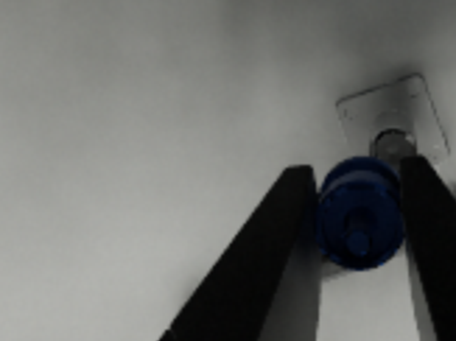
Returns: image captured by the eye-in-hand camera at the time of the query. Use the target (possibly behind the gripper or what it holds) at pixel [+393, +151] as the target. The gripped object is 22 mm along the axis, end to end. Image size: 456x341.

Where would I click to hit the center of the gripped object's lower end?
[363, 198]

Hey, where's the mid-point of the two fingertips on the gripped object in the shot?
[352, 185]

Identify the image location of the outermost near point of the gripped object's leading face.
[365, 154]

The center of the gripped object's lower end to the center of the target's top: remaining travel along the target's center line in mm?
Unclear from nearly end-on: about 0 to 6 mm. A look from the side would settle it.

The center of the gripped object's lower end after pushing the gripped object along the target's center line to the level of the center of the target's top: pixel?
[363, 196]

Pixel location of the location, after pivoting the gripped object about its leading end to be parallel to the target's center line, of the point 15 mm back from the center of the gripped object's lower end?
[359, 229]

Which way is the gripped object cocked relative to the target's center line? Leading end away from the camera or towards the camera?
away

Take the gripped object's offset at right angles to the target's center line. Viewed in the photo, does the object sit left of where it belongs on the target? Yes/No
Yes

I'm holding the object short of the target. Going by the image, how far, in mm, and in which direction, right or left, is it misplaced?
4.6 mm, left

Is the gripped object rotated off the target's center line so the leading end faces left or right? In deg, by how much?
0°

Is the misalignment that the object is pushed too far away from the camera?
Yes

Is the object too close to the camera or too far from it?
Too far

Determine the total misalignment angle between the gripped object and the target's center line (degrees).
2
